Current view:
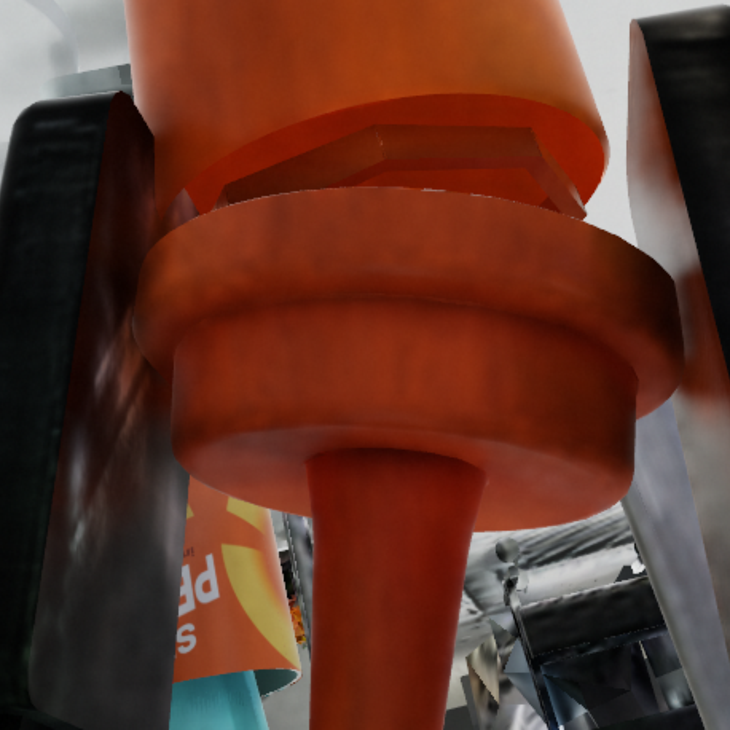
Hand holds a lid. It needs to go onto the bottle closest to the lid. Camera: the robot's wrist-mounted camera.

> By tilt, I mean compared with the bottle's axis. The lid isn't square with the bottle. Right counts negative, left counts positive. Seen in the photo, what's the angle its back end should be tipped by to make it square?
-16°
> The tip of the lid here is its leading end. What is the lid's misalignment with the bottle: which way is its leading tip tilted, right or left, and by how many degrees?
Right, 16 degrees
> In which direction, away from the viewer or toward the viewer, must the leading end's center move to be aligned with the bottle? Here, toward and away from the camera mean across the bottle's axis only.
away
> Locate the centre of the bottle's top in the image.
(391, 263)
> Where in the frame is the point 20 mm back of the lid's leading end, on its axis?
(398, 627)
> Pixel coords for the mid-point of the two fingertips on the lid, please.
(379, 127)
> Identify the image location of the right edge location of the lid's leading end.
(679, 295)
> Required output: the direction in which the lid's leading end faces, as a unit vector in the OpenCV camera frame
[0.07, -0.84, 0.53]
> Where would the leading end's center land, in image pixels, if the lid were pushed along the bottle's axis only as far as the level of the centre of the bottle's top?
(380, 228)
